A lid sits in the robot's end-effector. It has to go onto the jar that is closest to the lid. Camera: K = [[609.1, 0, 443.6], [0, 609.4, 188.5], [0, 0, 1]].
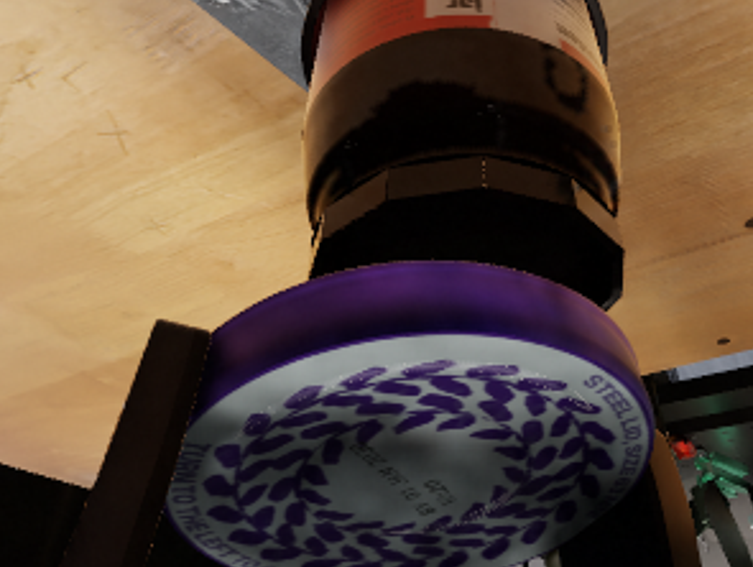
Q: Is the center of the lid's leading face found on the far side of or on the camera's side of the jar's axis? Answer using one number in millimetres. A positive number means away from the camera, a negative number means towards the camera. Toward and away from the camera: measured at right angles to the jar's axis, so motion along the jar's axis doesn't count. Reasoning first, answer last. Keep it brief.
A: Leading end at (411, 427), jar at (466, 293)
Gap along the axis ≈ 29.0 mm
Pushed straight on, it lands at (414, 261)
Its miss has a component of 32.5 px towards the camera
Scale that way ≈ 3.06 px/mm
Offset = 32.5 / 3.06 = 10.6 mm
So: -10.6

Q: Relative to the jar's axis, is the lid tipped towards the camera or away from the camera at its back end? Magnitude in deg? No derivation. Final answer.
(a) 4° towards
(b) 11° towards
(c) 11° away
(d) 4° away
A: b
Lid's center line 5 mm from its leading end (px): (413, 459)
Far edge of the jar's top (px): (463, 365)
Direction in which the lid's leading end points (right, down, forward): [-0.12, -0.60, 0.79]
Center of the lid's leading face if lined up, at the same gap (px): (473, 451)
